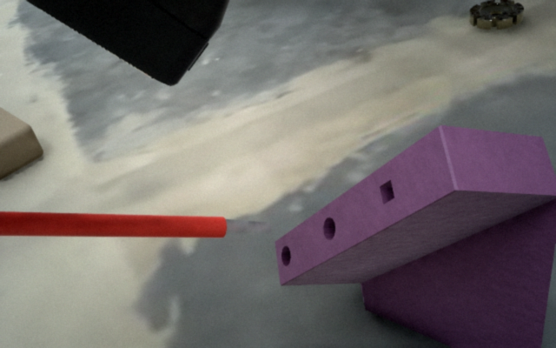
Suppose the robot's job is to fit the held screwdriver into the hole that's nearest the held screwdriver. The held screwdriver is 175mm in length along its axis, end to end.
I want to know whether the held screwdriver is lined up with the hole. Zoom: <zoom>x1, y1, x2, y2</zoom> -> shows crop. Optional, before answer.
<zoom>140, 130, 350, 340</zoom>
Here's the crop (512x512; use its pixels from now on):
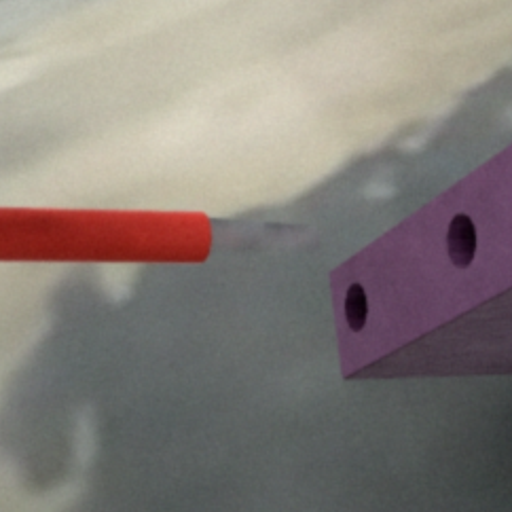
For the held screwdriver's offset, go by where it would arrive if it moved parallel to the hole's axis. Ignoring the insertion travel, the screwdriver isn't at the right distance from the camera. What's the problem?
It's too close to the camera.
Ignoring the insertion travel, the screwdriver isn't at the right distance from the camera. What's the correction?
Move it farther from the camera.
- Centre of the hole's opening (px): (461, 240)
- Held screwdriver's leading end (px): (314, 239)
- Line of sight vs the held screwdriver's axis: 66.1 deg
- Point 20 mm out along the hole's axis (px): (319, 238)
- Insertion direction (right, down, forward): [0.90, 0.05, 0.44]
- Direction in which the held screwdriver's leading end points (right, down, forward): [0.91, 0.05, 0.42]
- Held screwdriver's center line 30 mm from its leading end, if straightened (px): (69, 236)
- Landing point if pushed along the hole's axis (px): (468, 241)
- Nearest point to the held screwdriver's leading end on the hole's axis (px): (308, 238)
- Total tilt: 1.3 deg
